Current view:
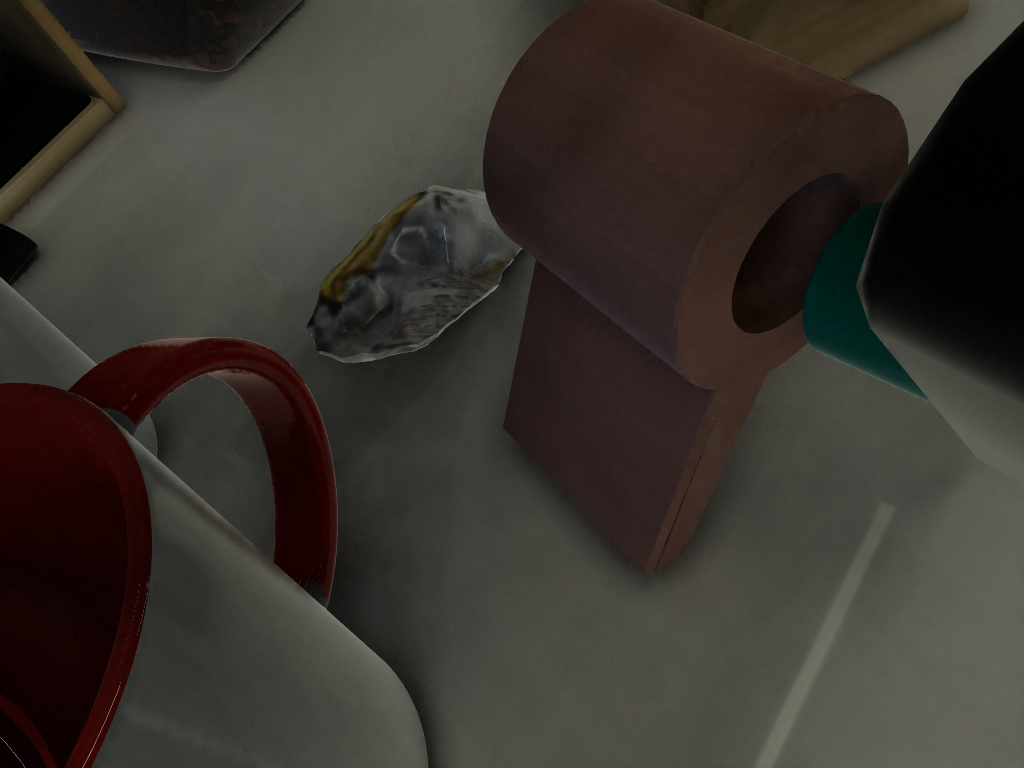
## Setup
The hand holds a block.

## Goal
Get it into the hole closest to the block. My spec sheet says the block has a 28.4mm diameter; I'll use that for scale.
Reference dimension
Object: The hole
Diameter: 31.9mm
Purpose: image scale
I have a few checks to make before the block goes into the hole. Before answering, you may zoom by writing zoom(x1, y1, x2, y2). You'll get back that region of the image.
zoom(680, 140, 970, 430)
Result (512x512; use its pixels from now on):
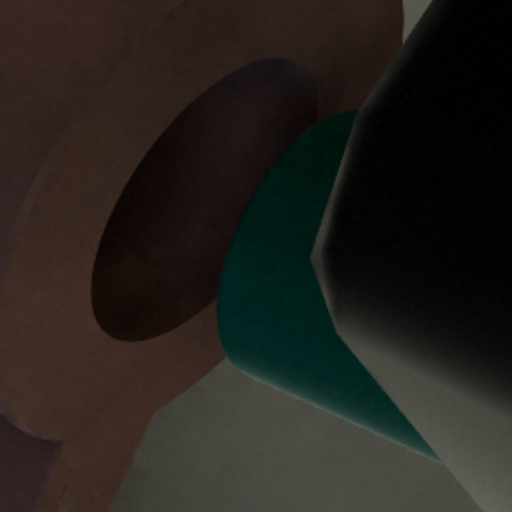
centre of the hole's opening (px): (206, 207)
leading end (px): (303, 244)
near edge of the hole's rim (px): (137, 166)
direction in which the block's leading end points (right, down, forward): [-0.58, -0.41, 0.70]
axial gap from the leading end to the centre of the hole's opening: 7.2 mm
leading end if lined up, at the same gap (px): (263, 241)
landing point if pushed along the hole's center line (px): (247, 211)
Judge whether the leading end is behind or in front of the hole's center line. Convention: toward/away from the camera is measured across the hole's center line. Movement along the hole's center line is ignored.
behind
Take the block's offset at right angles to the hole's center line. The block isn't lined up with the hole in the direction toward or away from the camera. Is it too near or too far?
Too far
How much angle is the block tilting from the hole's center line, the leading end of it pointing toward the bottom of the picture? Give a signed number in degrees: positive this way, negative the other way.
9
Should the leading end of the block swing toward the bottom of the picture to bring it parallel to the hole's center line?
no
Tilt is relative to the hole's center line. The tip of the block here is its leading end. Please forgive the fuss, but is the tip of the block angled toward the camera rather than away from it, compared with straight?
No
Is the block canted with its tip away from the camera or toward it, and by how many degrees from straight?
Tip away from the camera, 5°
